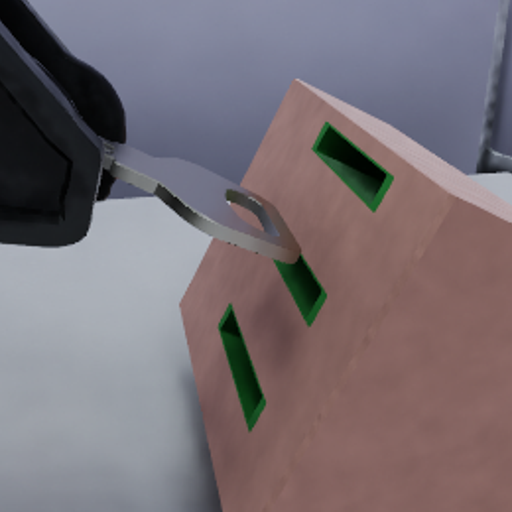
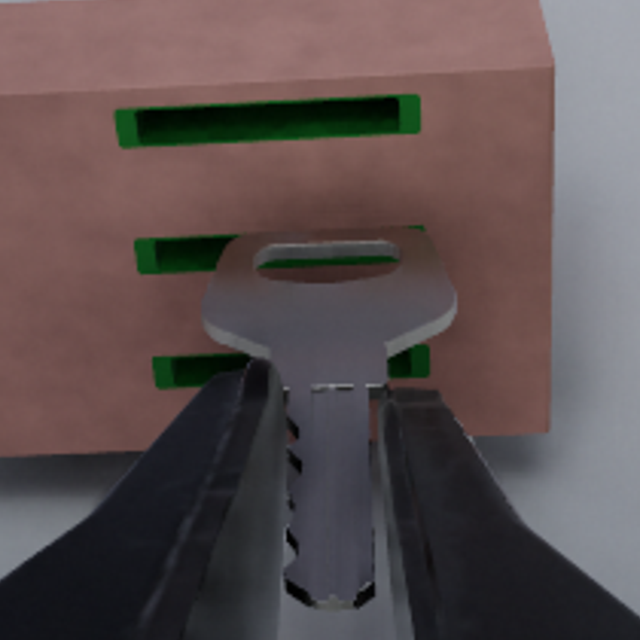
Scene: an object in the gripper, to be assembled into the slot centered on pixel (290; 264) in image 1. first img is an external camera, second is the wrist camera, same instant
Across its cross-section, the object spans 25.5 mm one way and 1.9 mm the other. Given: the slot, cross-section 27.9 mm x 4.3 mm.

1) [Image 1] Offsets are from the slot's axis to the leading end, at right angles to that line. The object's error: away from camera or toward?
Toward the camera.

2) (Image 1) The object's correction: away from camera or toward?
Away from the camera.

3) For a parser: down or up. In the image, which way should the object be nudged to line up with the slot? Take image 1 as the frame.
down
